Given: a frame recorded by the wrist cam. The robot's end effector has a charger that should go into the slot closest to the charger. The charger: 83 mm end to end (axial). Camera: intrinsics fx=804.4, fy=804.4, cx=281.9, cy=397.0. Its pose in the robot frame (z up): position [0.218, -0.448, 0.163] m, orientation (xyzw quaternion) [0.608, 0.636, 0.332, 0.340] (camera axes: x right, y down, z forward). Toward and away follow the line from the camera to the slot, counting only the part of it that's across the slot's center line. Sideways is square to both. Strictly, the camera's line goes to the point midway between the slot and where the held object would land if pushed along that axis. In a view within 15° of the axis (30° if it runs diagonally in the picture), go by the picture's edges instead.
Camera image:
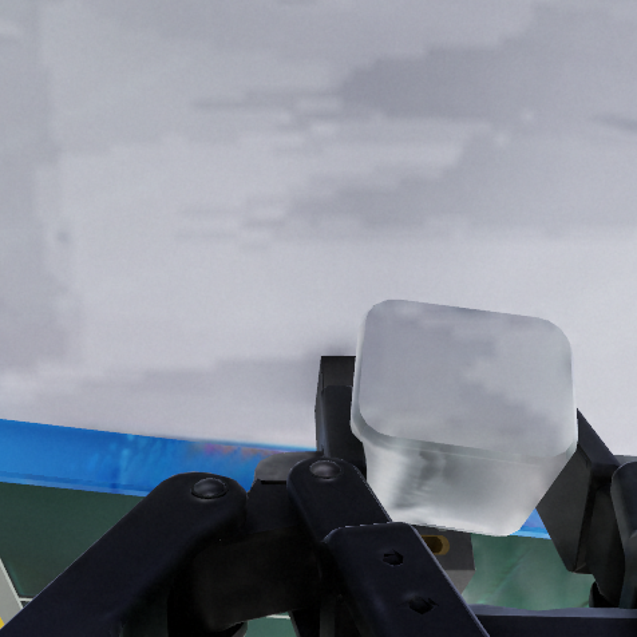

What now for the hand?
Tilt the charger's tail end 6° away from the viewer, pivoting on its leading end. Move the charger 0.7 mm to the right. Then slide it straight in.

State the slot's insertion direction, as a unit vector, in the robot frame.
[1.00, 0.00, 0.00]

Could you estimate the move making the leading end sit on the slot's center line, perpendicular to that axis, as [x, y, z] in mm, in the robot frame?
[0.0, 0.7, 0.0]

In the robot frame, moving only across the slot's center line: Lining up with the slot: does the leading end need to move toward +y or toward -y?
+y

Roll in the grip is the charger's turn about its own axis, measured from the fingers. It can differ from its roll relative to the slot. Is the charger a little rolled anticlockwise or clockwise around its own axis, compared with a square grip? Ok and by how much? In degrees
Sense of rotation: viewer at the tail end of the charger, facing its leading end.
Clockwise, 5°

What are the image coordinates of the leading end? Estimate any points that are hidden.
[406, 523]

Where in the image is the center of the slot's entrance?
[400, 545]

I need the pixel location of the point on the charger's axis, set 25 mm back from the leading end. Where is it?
[420, 490]

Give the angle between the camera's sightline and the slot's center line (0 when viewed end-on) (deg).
25°

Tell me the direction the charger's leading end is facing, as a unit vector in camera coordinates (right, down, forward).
[0.00, 0.45, 0.89]

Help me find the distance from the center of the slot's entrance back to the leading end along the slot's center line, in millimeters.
14.8 mm

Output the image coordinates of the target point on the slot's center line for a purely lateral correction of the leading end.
[409, 523]
